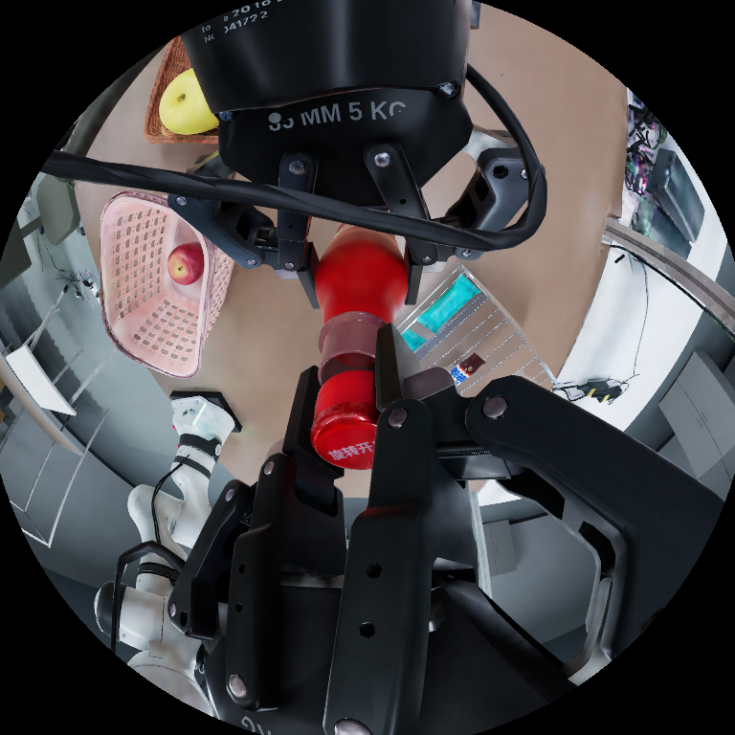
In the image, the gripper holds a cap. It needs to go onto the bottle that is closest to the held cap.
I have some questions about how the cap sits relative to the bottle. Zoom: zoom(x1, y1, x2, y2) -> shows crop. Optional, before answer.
zoom(260, 330, 410, 480)
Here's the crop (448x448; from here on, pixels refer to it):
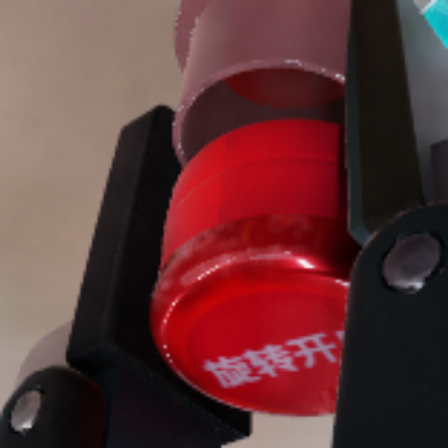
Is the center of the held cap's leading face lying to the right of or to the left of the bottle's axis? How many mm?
2.3 mm right
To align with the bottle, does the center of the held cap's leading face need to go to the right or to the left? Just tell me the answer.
left
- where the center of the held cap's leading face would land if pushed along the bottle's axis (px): [299, 195]
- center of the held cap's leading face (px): [298, 214]
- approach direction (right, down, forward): [0.02, -0.67, 0.74]
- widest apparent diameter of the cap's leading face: 252 px
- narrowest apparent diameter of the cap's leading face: 177 px
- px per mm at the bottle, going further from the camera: 6.6
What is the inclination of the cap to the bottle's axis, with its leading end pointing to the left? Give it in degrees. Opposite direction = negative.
0
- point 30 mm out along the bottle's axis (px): [263, 401]
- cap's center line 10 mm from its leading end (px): [295, 283]
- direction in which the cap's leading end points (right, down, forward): [0.01, -0.61, 0.79]
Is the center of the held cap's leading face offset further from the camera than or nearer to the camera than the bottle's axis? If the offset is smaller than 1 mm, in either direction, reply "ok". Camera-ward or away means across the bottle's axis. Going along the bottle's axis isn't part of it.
further
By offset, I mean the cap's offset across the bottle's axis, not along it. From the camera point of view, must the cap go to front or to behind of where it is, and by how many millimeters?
To front, 7.6 mm
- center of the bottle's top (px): [281, 147]
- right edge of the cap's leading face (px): [423, 221]
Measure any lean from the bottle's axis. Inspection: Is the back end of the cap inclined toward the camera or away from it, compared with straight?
The back end is inclined 5° toward the camera.
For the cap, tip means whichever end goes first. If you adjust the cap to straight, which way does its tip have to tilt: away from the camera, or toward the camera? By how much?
Toward the camera, 5 degrees
